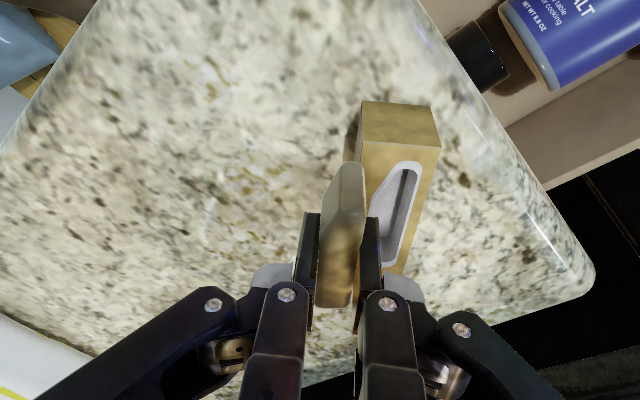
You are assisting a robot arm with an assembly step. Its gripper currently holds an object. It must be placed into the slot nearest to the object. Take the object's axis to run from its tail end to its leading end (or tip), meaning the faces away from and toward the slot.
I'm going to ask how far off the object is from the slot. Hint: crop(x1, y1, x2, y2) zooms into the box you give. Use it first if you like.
crop(210, 0, 490, 280)
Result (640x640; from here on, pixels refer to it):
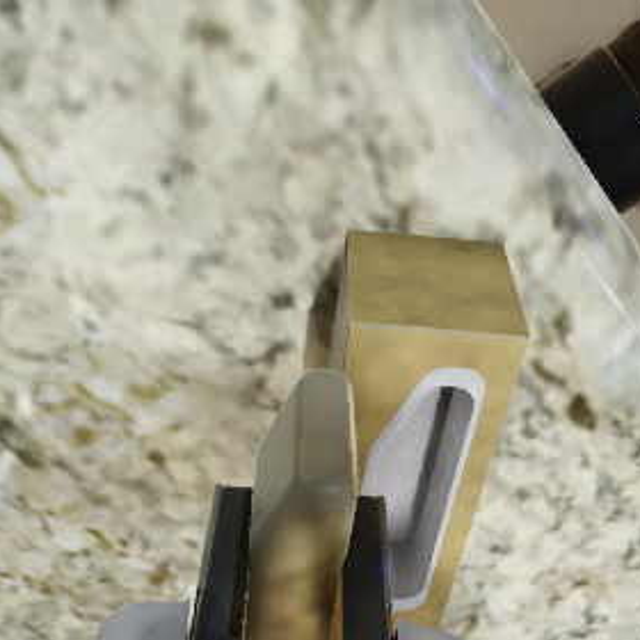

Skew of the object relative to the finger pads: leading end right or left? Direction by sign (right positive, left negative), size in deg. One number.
-1

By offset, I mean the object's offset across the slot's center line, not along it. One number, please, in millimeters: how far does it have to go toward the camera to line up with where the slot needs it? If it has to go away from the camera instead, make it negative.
-13.7 mm
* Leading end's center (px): (292, 489)
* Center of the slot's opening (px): (403, 504)
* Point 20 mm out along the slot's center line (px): (410, 586)
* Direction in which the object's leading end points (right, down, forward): [0.07, -0.66, 0.74]
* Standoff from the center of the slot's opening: 10.2 mm
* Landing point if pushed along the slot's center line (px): (294, 451)
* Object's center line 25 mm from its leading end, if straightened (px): (285, 603)
